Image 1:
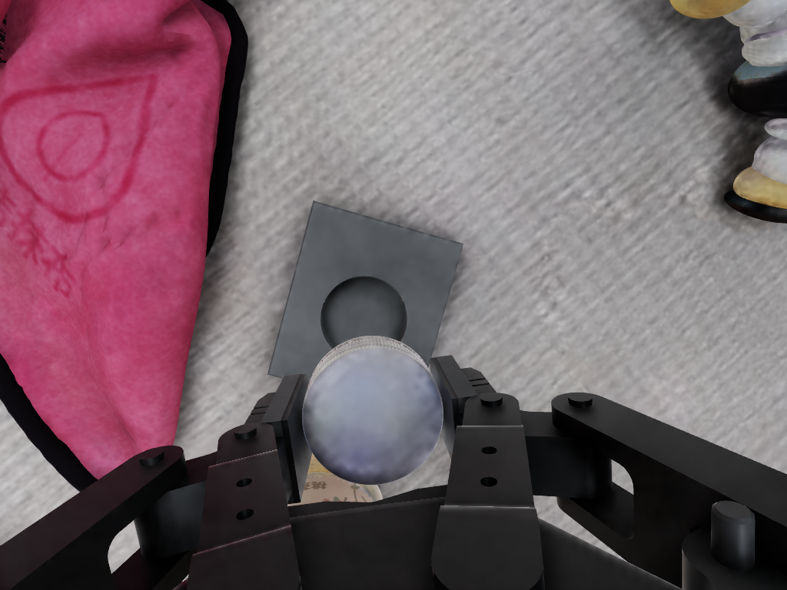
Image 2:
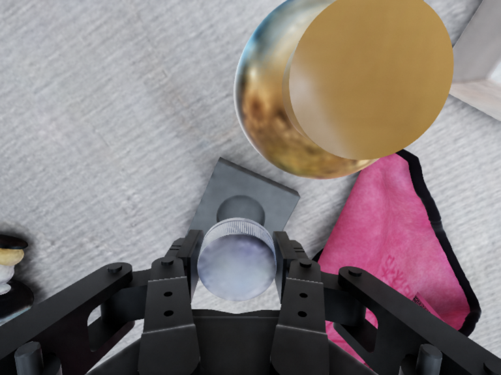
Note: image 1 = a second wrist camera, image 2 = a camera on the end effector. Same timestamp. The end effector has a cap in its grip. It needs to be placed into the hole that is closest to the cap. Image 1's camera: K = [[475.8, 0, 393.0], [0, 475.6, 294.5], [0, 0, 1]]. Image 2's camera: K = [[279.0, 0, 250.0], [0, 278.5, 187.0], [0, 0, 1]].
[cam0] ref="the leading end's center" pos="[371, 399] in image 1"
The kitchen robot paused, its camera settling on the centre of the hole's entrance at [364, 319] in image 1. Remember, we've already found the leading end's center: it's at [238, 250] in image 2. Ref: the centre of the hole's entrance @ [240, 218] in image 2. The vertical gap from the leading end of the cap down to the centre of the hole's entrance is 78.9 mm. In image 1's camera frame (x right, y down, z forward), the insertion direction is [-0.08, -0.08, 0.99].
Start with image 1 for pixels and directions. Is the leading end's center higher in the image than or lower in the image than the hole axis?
Lower

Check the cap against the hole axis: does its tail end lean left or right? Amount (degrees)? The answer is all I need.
Left, 0.8 deg

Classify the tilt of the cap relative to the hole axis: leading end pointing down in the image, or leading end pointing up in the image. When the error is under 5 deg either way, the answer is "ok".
ok

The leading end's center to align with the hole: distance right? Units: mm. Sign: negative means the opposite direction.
-1
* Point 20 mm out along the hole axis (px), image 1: [365, 325]
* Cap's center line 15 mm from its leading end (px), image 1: [373, 414]
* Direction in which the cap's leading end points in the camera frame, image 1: [-0.07, -0.07, 0.99]
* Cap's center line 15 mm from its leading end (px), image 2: [237, 266]
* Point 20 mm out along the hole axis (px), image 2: [239, 228]
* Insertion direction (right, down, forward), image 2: [0.00, -0.29, 0.96]
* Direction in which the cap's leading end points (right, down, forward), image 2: [-0.01, -0.30, 0.95]
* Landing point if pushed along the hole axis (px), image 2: [242, 202]
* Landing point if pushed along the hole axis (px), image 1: [365, 348]

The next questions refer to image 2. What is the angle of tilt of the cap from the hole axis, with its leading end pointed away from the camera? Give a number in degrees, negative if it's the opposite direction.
-0.7
